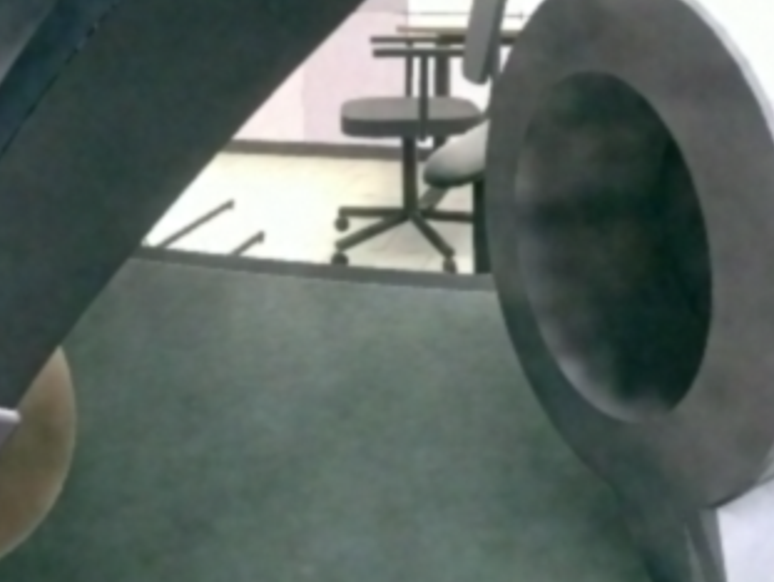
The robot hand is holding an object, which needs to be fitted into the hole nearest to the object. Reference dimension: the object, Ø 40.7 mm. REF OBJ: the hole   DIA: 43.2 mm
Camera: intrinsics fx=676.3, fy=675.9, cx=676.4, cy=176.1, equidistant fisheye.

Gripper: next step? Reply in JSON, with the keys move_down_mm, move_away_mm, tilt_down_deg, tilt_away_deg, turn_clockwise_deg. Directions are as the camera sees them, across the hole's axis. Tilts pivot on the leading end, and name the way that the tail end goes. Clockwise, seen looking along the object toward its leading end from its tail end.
{"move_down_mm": -7.9, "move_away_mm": -8.4, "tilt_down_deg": 11, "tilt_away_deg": 6, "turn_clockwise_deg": 0}
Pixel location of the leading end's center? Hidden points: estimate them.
[74, 413]
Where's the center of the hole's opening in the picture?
[592, 250]
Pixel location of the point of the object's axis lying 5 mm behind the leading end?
[33, 410]
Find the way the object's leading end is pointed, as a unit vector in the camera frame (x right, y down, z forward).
[0.73, 0.12, 0.67]
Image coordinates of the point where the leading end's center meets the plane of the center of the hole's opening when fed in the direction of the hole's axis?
[573, 318]
